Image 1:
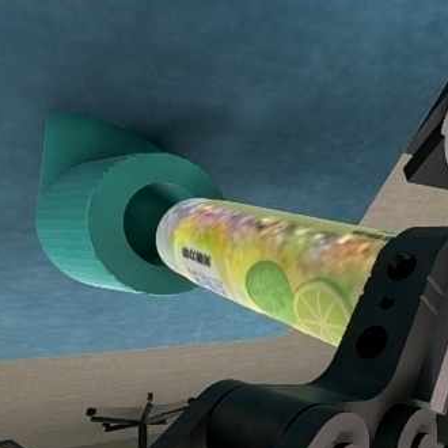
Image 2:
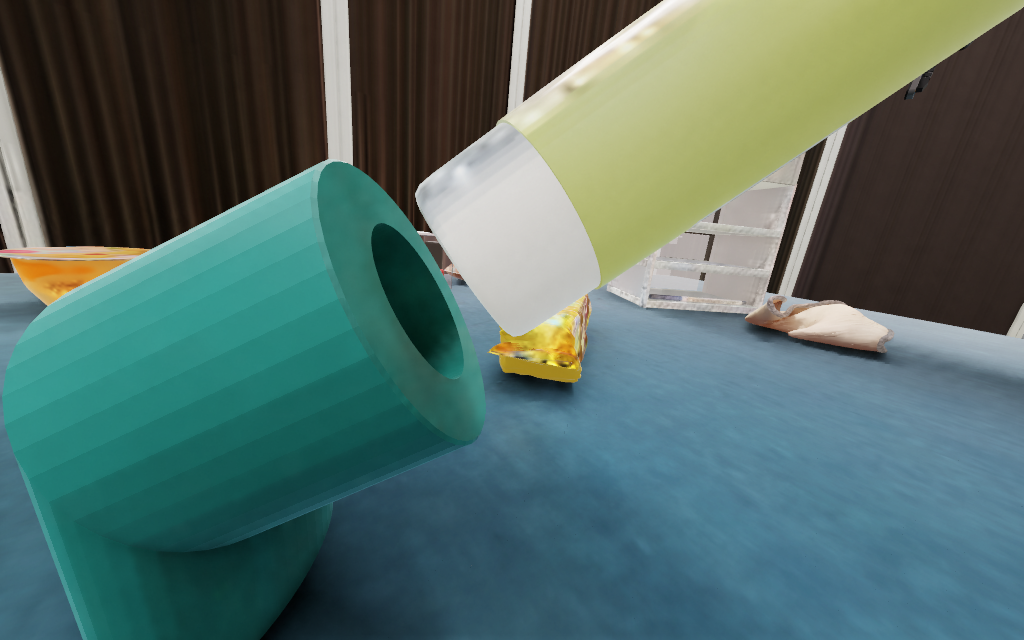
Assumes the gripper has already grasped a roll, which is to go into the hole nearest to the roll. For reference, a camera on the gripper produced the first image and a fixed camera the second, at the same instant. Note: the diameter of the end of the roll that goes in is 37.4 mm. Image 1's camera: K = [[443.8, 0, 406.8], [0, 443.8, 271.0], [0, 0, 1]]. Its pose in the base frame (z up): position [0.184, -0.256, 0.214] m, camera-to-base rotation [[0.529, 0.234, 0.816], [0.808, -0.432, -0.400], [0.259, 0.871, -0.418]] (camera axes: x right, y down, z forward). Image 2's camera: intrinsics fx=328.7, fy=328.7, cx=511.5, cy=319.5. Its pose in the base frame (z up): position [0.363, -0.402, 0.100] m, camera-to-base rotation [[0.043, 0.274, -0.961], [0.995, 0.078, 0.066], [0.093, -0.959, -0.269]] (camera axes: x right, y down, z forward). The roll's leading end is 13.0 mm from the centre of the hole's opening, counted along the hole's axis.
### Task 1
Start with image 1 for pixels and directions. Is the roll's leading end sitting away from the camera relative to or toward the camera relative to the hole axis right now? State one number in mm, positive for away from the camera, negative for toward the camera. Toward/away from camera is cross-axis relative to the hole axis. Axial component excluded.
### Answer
5.5

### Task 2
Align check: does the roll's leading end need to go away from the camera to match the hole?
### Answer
No

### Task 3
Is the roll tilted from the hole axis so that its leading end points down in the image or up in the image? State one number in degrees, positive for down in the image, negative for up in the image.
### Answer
-7

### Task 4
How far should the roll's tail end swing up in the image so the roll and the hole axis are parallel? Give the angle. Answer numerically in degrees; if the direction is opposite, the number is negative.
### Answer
7

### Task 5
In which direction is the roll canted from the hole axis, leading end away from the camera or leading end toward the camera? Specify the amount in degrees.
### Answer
6 degrees away

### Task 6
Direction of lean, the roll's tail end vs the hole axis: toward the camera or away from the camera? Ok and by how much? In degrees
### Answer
6 degrees toward

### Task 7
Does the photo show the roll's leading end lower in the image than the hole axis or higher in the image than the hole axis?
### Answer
Lower
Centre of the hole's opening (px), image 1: (168, 225)
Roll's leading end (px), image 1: (196, 237)
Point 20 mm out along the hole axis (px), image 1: (193, 225)
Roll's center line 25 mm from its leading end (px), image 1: (223, 245)
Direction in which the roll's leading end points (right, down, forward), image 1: [-0.76, -0.19, 0.63]
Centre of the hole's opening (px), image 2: (425, 302)
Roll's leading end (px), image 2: (466, 268)
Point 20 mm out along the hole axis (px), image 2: (503, 266)
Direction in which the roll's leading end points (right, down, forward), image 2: [-0.83, 0.55, 0.05]
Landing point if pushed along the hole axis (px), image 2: (410, 294)
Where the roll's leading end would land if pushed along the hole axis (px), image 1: (180, 237)

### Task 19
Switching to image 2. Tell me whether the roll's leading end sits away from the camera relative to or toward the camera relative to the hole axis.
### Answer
Toward

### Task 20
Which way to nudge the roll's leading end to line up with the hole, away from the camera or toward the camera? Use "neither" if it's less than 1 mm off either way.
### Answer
Away

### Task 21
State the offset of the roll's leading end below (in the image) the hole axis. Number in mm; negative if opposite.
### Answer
-2.9
